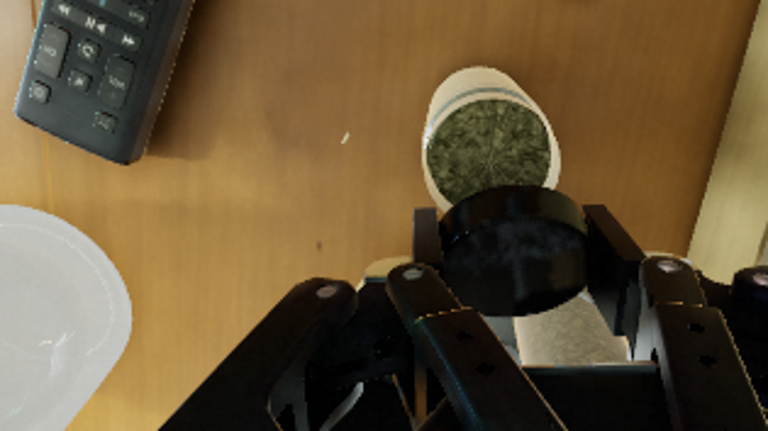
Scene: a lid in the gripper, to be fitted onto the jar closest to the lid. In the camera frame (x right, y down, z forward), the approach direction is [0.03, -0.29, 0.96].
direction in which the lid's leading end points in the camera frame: [-0.02, -0.70, 0.72]
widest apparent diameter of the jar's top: 123 px
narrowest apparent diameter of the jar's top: 116 px
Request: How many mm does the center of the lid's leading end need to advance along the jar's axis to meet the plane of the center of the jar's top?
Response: Hard to tell from nearly end-on: about 8 to 26 mm. A side view would help.
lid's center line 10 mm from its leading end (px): (514, 266)
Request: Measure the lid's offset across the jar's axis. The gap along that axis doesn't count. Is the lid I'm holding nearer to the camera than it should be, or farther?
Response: It's farther than it should be.
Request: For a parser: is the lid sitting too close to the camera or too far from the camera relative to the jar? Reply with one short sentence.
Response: It is too far from the camera.
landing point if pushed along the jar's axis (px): (506, 224)
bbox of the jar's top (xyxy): [429, 100, 550, 216]
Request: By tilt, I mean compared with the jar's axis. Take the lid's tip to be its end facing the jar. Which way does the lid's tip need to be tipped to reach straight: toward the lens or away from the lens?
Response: Away from the lens, by 27°.
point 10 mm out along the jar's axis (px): (492, 168)
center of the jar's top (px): (489, 160)
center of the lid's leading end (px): (510, 239)
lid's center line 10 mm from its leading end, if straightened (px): (513, 252)
